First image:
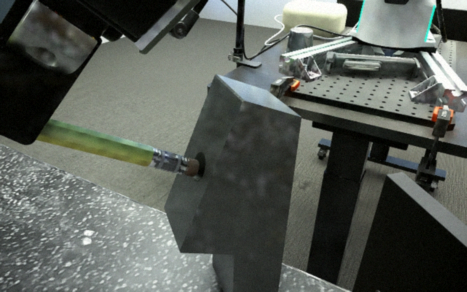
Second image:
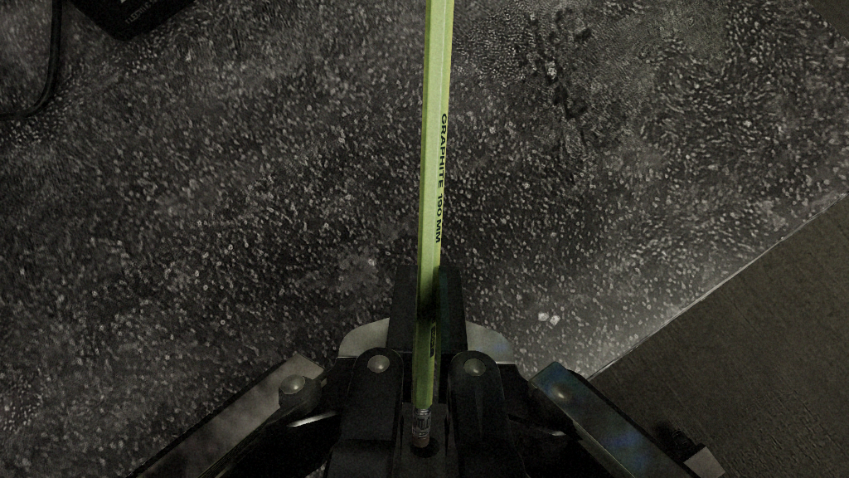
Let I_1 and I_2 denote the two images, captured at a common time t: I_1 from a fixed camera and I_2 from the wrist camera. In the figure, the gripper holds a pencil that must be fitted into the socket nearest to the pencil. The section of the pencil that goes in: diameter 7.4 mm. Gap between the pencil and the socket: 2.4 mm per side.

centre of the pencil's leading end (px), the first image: (195, 168)
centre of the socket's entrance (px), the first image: (198, 167)
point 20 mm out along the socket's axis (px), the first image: (150, 159)
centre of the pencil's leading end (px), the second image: (420, 441)
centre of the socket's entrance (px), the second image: (424, 446)
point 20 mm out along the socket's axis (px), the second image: (427, 403)
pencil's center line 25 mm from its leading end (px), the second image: (422, 390)
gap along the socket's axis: 1.9 mm
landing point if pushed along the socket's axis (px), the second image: (420, 445)
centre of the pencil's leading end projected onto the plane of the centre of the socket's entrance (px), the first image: (199, 169)
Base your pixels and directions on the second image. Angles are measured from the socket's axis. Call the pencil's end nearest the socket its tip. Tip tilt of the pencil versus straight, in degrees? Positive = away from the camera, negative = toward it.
+5°
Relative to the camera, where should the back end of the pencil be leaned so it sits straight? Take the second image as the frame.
Away from the camera
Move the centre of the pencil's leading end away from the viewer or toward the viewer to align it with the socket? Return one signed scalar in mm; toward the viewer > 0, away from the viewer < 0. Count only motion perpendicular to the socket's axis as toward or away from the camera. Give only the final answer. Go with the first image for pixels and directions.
-1.5
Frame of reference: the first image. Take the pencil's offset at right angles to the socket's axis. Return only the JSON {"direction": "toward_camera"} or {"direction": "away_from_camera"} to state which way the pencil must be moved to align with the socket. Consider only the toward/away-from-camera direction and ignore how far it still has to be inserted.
{"direction": "away_from_camera"}
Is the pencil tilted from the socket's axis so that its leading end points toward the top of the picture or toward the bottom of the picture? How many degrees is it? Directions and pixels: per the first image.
5° down
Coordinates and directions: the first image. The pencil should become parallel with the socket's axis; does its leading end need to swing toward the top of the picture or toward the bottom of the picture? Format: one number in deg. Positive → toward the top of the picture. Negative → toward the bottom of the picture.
5
